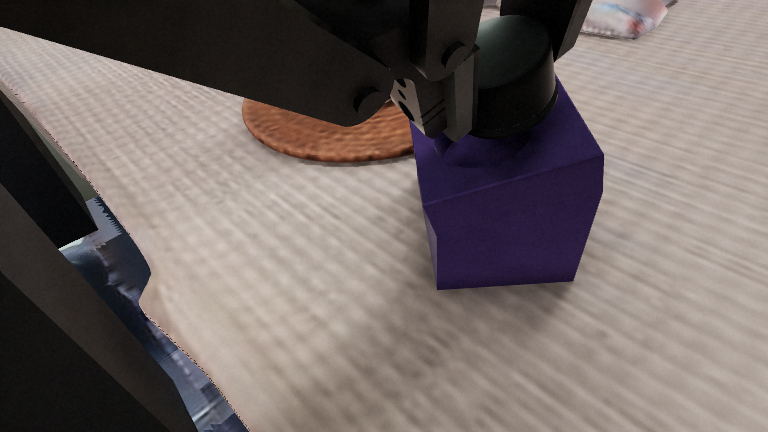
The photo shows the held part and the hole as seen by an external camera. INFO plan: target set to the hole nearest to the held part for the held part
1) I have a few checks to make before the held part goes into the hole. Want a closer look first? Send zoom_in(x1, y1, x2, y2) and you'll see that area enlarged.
zoom_in(400, 0, 650, 250)
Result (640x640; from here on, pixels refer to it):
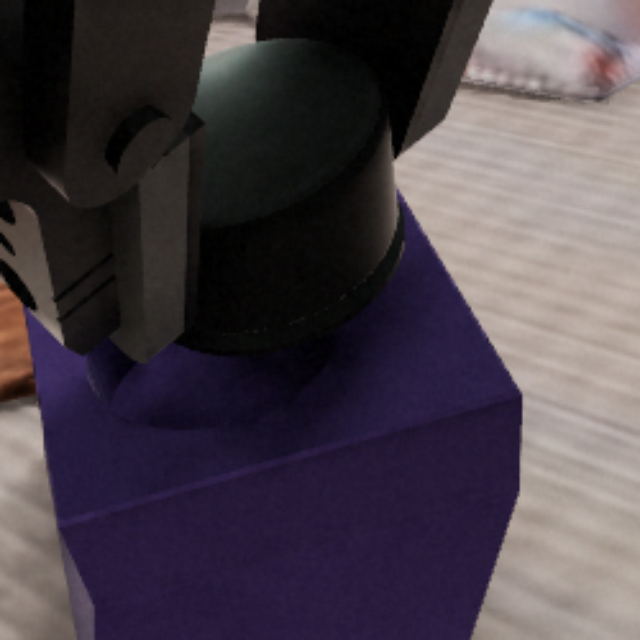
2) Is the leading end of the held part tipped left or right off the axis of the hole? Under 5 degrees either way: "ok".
ok
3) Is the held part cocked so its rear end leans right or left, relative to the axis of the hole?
Left
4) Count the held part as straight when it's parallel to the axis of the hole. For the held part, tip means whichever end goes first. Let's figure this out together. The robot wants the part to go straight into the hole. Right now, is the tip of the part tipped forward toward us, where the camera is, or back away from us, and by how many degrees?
Back away from us, 5 degrees.
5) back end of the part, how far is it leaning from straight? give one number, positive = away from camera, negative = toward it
-5°
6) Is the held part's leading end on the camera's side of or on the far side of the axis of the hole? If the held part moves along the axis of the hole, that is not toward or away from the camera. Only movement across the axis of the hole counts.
Far side
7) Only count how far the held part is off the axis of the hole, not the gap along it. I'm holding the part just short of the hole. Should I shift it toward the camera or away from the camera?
I should shift it toward the camera.
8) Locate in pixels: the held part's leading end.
[264, 255]
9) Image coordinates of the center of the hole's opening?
[209, 336]
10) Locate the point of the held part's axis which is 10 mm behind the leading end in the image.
[248, 186]
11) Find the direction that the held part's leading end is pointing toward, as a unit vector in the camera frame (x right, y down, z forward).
[0.38, 0.52, 0.76]
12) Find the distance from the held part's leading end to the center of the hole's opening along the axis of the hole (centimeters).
0.84
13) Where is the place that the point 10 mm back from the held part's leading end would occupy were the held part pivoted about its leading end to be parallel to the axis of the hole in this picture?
[250, 180]
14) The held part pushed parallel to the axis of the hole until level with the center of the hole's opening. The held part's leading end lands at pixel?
[274, 311]
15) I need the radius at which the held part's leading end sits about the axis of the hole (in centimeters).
0.80
